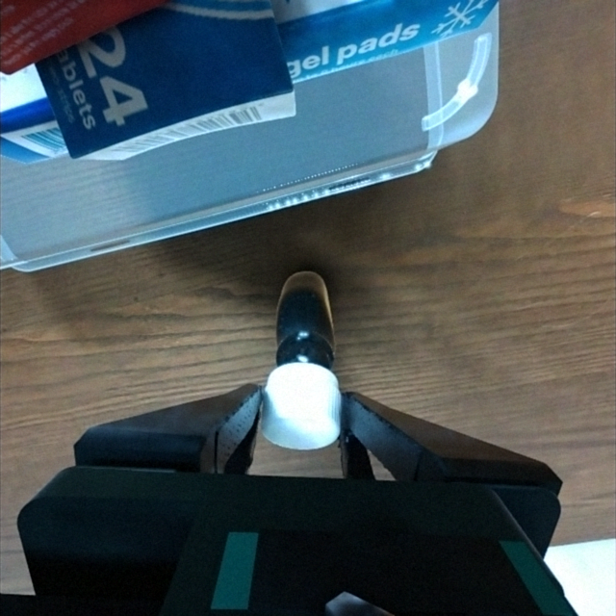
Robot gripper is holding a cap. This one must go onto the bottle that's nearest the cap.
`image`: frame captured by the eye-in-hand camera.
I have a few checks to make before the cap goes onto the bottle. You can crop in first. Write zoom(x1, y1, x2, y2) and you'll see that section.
zoom(200, 330, 380, 510)
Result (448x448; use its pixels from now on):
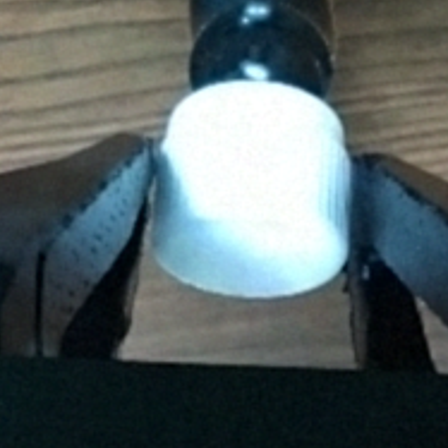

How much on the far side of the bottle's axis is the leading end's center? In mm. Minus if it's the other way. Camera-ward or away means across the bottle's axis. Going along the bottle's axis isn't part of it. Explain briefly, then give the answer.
Leading end at (255, 133), bottle at (258, 112)
Gap along the axis ≈ 14.0 mm
Pushed straight on, it lands at (258, 89)
Its miss has a component of 23.3 px towards the camera
Scale that way ≈ 4.74 px/mm
Offset = 23.3 / 4.74 = 4.9 mm
Answer: -4.9

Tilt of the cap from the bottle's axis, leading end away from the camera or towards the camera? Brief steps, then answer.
If it were straight, the cap would be seen about 34° from end-on
It's seen about 57° from end-on
Its rear end leans 57 - 34 = 23° away from the camera, so its leading end points towards the camera
Answer: towards

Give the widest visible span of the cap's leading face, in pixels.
174

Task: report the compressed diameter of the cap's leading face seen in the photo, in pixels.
99

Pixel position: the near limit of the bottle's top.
(261, 54)

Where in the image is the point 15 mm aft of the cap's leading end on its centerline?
(250, 217)

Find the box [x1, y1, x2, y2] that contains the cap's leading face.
[168, 79, 343, 179]

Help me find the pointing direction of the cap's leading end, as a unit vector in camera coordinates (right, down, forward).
[0.04, -0.68, 0.73]

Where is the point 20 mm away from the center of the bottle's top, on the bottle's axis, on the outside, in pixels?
(254, 180)

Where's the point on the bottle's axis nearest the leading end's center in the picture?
(255, 158)
